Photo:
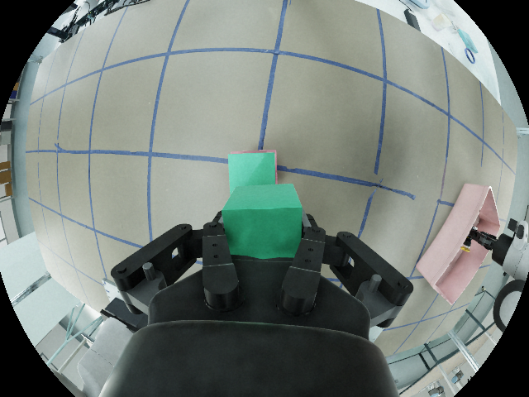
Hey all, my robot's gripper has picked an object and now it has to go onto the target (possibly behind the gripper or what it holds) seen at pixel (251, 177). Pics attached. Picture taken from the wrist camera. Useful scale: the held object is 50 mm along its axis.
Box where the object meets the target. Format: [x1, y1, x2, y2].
[190, 110, 370, 290]
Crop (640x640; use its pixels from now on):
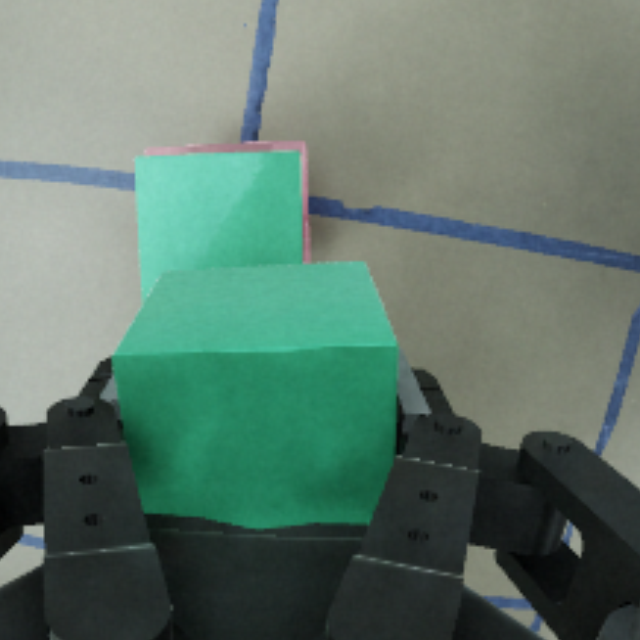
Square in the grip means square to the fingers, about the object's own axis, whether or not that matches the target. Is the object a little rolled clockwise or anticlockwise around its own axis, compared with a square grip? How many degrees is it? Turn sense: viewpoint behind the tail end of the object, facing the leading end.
anticlockwise, 6°
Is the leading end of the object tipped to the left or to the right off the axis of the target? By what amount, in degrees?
0°
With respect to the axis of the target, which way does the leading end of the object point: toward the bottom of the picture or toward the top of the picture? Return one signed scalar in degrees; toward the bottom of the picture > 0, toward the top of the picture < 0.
-7
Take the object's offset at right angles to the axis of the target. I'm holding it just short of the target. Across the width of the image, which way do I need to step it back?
To the left.
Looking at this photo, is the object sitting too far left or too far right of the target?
It's sitting too far right.
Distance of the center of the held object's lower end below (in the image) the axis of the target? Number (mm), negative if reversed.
25.2
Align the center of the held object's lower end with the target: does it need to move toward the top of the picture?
yes
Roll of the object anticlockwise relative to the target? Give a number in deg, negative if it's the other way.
2
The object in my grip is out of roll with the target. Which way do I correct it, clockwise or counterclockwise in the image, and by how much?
Clockwise, by 2°.
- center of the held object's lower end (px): (268, 356)
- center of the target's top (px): (219, 239)
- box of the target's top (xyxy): [132, 149, 304, 326]
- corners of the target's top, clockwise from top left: (132, 156), (301, 149), (304, 323), (142, 326)
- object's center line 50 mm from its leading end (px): (261, 467)
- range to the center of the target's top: 19.3 cm
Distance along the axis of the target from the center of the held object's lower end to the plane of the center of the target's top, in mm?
Can't tell exactly from nearly end-on: roughly 28 to 48 mm. A side view would settle it.
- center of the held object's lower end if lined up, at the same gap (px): (206, 255)
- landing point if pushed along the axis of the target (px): (271, 325)
